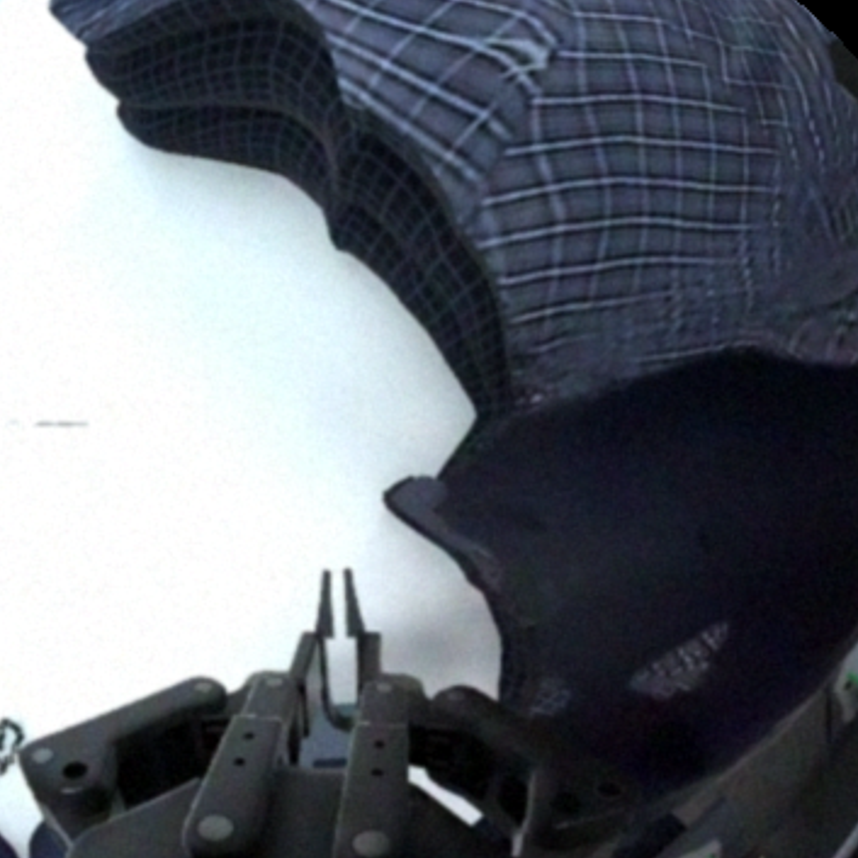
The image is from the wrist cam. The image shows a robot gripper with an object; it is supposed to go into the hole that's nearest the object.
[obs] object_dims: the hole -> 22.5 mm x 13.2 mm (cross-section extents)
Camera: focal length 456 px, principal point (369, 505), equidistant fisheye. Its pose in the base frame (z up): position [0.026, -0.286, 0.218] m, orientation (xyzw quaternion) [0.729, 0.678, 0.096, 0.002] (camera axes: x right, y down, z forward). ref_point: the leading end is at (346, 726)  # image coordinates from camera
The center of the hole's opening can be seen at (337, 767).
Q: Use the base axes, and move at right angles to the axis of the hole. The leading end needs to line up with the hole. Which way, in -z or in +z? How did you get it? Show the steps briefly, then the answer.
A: Move right ≈ -4.6 mm, along [0.05, 1.00, 0.05]
Move away from the camera ≈ 3.3 mm, along [0.00, 0.05, -1.00]
z: -4.6 × 0.05 + 3.3 × -1.0 = -3.5 mm
=> -z
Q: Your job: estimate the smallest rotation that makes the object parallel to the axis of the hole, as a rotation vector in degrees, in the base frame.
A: [-1, -15, -2]
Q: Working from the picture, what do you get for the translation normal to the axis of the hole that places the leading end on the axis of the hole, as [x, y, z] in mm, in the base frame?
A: [-0.2, -4.4, -3.6]
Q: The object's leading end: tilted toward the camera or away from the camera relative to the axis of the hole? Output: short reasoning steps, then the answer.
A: If it were straight, the object would be seen about 54° from end-on
It's seen about 39° from end-on
Its rear end leans 54 - 39 = 15° toward the camera, so its leading end points away from the camera
=> Away
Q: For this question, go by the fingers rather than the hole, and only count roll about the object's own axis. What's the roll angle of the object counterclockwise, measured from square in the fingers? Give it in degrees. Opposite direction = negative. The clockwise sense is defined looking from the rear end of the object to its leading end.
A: -1
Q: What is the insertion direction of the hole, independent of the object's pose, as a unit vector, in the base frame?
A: [1.00, -0.05, 0.00]
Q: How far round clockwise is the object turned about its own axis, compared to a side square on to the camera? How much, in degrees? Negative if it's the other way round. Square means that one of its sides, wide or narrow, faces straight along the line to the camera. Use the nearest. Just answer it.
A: 8
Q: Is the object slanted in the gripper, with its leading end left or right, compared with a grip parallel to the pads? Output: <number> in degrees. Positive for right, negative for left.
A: 1
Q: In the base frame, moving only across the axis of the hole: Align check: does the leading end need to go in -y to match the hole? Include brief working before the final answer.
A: Move right ≈ -4.6 mm, along [0.05, 1.00, 0.05]
Move away from the camera ≈ 3.3 mm, along [0.00, 0.05, -1.00]
y: -4.6 × 1.0 + 3.3 × 0.05 = -4.4 mm
=> Yes
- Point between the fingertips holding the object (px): (342, 656)
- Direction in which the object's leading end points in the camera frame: [0.01, 0.92, 0.39]
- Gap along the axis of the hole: 25.3 mm
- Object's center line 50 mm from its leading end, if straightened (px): (341, 617)
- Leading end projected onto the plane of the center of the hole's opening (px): (348, 771)
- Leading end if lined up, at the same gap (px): (334, 722)
